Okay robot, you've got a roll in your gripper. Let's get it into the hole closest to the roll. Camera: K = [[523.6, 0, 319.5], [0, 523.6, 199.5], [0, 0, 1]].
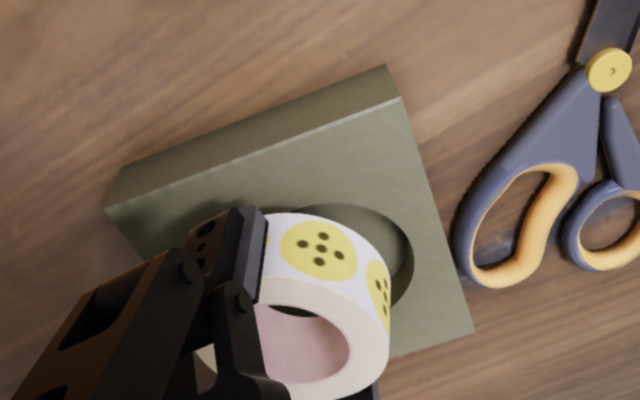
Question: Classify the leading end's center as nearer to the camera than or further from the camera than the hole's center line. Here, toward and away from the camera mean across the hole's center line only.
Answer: nearer

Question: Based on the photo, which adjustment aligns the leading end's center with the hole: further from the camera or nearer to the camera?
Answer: further

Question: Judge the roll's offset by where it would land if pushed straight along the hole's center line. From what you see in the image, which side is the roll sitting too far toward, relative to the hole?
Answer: The left

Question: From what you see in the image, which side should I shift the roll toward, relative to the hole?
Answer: The right

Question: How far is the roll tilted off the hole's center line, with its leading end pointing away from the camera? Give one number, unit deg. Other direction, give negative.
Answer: -3

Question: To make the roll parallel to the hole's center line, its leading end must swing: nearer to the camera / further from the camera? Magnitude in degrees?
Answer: 3° further

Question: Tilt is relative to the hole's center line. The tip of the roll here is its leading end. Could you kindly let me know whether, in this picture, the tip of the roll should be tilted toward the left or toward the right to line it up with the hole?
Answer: The tip should be tilted toward the left.

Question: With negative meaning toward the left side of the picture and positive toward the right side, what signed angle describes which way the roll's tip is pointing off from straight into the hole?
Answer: +11°

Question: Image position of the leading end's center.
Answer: (299, 281)

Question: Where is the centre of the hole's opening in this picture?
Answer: (327, 274)

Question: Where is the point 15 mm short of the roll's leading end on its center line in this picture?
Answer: (293, 314)

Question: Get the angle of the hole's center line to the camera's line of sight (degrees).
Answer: 44

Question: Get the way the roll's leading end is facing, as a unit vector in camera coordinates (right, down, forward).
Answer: [0.12, -0.62, 0.77]

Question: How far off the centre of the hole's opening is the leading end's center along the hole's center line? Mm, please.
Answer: 13.0 mm

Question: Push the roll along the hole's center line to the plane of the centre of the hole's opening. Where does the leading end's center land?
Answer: (298, 256)

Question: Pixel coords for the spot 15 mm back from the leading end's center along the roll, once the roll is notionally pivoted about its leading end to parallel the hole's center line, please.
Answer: (301, 313)
